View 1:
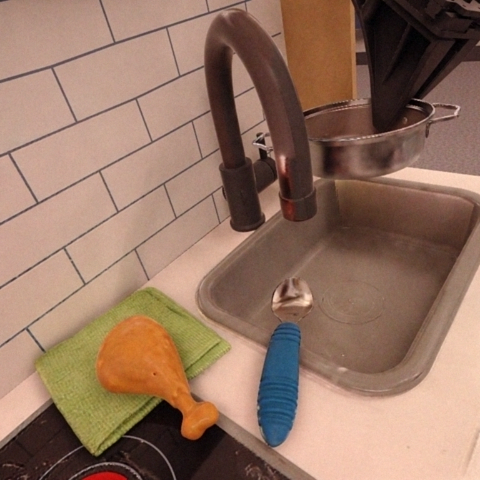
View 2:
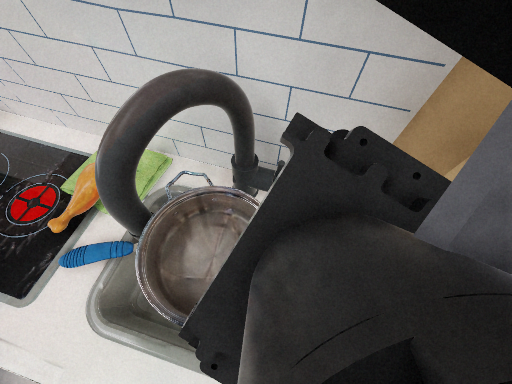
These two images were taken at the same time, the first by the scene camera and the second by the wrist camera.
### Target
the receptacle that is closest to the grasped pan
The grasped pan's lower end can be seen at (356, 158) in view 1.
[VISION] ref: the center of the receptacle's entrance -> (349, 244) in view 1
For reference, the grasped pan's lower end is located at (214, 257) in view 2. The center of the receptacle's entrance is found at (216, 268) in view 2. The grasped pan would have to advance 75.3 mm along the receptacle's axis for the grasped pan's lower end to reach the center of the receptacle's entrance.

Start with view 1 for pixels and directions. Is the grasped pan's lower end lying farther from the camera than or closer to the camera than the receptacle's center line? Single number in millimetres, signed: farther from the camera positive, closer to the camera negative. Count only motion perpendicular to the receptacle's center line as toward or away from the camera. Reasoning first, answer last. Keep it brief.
View 1: lower end at (356, 158), receptacle at (349, 244)
View 2: lower end at (214, 257), receptacle at (216, 268)
Let g be the gap along the axis, d the offset away from view 1's camera, and s the offset to the right in view 1
s ≈ 7.8 mm
In view 1 it looks 64.0 mm out along the axis: 0.8 g + 0.61 d - 0.01 s = 64.0
In view 2 it looks 3.1 mm across the axis (right is positive): 0.91 d - 0.41 s = 3.1
Solving: g = 74.8 mm, d = 6.9 mm
Answer: 6.9
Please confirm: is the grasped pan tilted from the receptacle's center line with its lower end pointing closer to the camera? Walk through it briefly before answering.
Lower end at (356, 158)
30 mm back along its center line: (354, 117)
If it were straight, that would be at (355, 118)
The difference has a component of 1.2 px farther from the camera
At about 0.5 px/mm, that's 1.2 / 0.5 = 2.4 mm
Its top leans asin(2.4 / 30) = 5° that way, so its lower end points closer to the camera
Answer: Yes
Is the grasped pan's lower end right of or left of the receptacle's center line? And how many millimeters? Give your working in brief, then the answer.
Lower end at (356, 158), receptacle at (349, 244)
Gap along the axis ≈ 75.3 mm
Pushed straight in, it lands at (358, 239)
Its miss has a component of 9.6 px right
Scale that way ≈ 1.23 px/mm
Offset = 9.6 / 1.23 = 7.8 mm
Answer: 7.8 mm right
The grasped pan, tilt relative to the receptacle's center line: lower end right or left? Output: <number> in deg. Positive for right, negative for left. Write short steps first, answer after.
Lower end at (356, 158)
30 mm back along its center line: (354, 117)
If it were straight, that would be at (355, 118)
The difference has a component of 0.0 px left
At about 1.5 px/mm, that's 0.0 / 1.5 = 0.0 mm
Its top leans asin(0.0 / 30) = 0° that way
Answer: 0
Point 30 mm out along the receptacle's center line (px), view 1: (347, 214)
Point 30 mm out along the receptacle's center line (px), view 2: (212, 262)
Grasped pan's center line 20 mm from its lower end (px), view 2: (213, 250)
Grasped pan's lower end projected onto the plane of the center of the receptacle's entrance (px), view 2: (223, 274)
